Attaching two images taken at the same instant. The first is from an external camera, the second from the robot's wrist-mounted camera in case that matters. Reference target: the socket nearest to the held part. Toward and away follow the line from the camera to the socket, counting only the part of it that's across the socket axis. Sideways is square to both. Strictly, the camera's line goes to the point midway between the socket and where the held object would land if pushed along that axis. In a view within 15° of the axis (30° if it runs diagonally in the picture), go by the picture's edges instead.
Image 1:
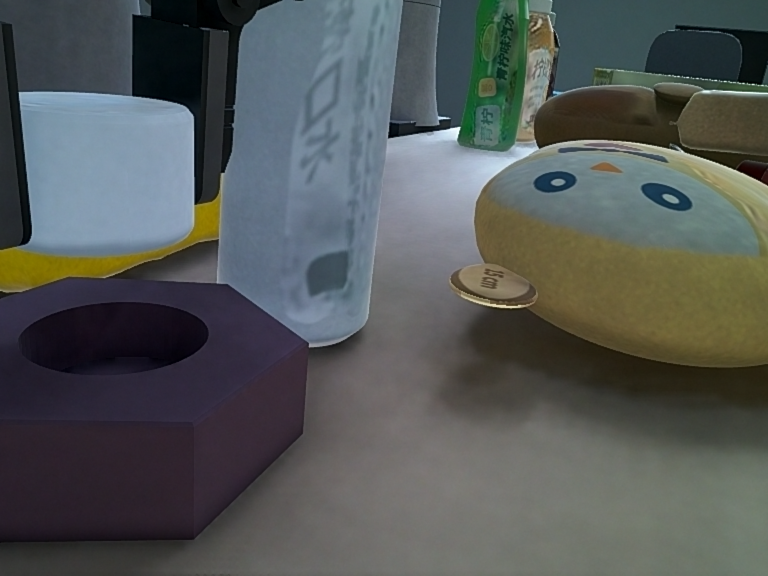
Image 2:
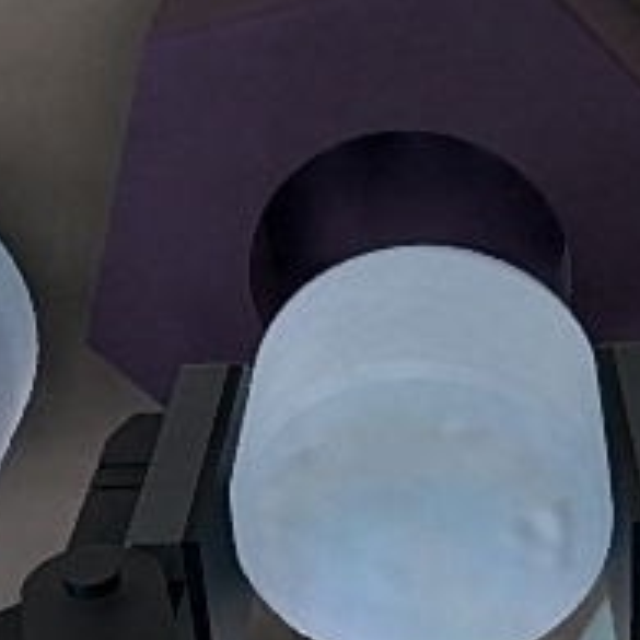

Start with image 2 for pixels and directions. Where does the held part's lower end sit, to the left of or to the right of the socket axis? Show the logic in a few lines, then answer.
Leading end at [426, 394], socket at [409, 280]
Gap along the axis ≈ 24.3 mm
Pushed straight in, it lands at [435, 282]
Its miss has a component of 26.8 px right
Scale that way ≈ 8.38 px/mm
Offset = 26.8 / 8.38 = 3.2 mm
=> right
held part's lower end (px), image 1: [98, 228]
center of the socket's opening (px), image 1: [117, 334]
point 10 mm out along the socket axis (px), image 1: [116, 291]
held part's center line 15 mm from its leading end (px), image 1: [93, 154]
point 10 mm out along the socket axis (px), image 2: [404, 323]
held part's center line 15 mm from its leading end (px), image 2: [421, 474]
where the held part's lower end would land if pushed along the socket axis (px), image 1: [103, 337]
